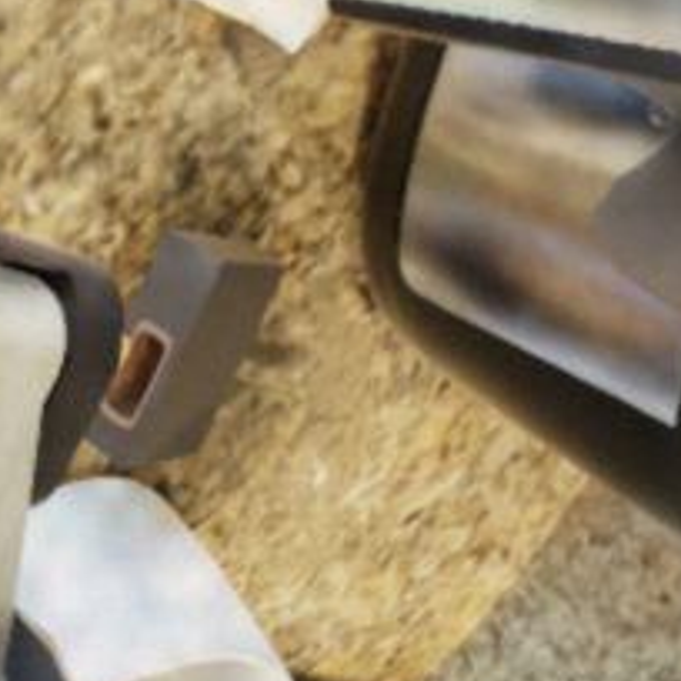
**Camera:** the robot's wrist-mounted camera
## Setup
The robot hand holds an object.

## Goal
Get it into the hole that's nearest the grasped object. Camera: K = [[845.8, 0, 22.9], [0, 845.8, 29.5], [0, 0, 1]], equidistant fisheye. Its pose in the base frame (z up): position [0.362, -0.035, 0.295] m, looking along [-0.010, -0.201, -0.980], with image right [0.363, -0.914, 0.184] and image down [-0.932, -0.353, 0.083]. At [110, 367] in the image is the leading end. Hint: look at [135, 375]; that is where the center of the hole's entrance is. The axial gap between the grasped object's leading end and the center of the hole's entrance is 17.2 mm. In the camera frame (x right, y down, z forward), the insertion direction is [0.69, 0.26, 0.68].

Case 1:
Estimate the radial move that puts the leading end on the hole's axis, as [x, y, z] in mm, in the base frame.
[-4.2, 0.3, -0.4]

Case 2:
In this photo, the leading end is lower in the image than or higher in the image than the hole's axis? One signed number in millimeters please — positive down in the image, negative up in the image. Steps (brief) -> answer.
Leading end at [110, 367], hole at [135, 375]
Gap along the axis ≈ 17.2 mm
Pushed straight in, it lands at [141, 365]
Its miss has a component of 9.1 px up in the image
Scale that way ≈ 2.8 px/mm
Offset = 9.1 / 2.8 = 3.2 mm
Answer: -3.2

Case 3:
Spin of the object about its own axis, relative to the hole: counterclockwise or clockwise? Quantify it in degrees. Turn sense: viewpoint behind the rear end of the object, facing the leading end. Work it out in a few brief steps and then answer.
Across its leading end, its midline runs from [95, 397] to [126, 337]
Matched to the hole, that would run from [95, 397] to [126, 337]
So it's rolled about 0°
Answer: 0°

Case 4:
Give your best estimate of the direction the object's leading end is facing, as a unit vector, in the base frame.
[-0.07, -0.81, -0.58]

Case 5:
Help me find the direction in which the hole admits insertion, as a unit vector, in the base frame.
[0.00, -0.86, -0.52]

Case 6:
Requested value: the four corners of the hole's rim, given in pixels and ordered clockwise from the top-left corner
[139, 326], [168, 345], [130, 423], [103, 403]

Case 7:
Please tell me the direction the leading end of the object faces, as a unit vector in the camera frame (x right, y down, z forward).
[0.61, 0.30, 0.73]

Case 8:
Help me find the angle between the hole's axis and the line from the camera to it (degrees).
36°

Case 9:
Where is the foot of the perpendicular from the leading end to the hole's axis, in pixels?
[104, 377]
